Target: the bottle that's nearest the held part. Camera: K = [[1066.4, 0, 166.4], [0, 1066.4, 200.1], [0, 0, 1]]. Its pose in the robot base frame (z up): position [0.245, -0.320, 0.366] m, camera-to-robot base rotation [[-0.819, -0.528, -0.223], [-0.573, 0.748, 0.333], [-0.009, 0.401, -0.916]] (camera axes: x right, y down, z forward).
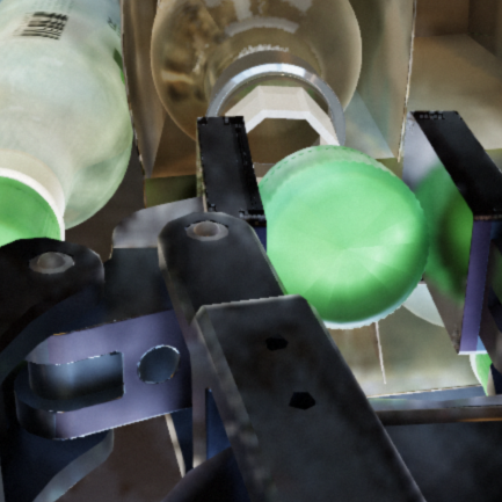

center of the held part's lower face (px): x=326, y=224
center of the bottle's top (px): x=281, y=163
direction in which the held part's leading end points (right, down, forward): [-0.02, -0.19, 0.98]

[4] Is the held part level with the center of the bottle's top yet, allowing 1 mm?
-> no
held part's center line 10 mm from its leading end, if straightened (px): x=334, y=252
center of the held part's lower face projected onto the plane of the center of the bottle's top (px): x=313, y=183

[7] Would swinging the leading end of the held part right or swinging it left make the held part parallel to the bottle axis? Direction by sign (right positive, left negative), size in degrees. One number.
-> 5

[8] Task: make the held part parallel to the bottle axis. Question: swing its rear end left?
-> yes

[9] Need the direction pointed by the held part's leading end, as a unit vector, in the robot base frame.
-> [-0.11, 0.20, -0.97]

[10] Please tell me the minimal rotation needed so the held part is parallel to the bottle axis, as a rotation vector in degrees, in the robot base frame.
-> [-11, -6, 0]

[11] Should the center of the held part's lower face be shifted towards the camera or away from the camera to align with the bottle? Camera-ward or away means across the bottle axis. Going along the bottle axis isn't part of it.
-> towards

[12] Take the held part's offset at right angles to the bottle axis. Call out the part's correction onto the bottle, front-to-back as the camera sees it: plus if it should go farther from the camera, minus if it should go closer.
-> -5 mm

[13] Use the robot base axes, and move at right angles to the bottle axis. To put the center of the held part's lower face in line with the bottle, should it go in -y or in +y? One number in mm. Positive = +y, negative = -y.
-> 0

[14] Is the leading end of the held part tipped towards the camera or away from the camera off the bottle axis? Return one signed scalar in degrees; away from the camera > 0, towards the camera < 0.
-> 12
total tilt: 13 degrees
